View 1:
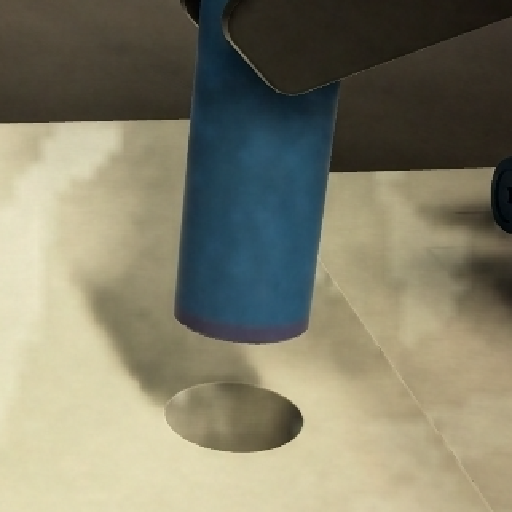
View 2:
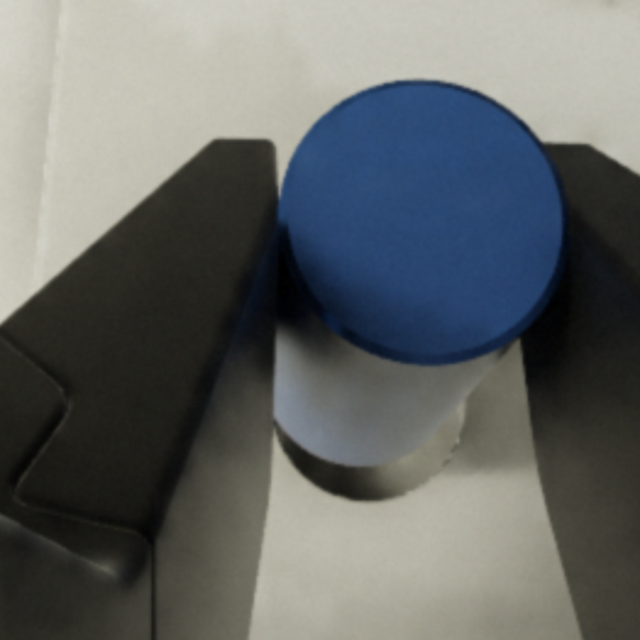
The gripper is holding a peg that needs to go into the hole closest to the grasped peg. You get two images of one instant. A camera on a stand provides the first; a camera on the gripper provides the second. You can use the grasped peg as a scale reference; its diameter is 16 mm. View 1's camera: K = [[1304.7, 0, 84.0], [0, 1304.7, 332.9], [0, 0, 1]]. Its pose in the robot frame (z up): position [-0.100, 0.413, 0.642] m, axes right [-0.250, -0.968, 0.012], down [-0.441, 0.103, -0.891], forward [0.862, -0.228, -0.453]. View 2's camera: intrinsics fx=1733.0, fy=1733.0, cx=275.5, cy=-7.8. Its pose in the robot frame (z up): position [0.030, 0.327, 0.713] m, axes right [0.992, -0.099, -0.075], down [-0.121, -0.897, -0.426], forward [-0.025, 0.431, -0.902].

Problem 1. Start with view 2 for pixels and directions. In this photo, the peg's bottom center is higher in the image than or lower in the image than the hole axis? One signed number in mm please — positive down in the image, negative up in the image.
-0.1
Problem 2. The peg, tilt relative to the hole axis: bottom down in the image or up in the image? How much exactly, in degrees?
4° up
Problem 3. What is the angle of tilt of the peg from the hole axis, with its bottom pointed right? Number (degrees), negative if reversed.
-6
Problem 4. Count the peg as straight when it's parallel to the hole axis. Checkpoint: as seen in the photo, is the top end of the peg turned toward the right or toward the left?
right
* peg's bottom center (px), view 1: (240, 321)
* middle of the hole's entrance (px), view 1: (233, 415)
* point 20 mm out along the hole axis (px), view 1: (244, 266)
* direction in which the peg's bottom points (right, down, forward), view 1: [-0.06, 0.94, 0.35]
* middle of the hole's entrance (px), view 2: (368, 401)
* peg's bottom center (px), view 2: (358, 365)
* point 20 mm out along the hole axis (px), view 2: (360, 346)
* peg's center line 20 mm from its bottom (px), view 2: (379, 317)
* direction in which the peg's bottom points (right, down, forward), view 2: [-0.03, 0.37, 0.93]
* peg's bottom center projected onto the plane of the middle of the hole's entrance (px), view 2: (363, 400)
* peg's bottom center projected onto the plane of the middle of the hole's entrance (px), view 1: (233, 416)
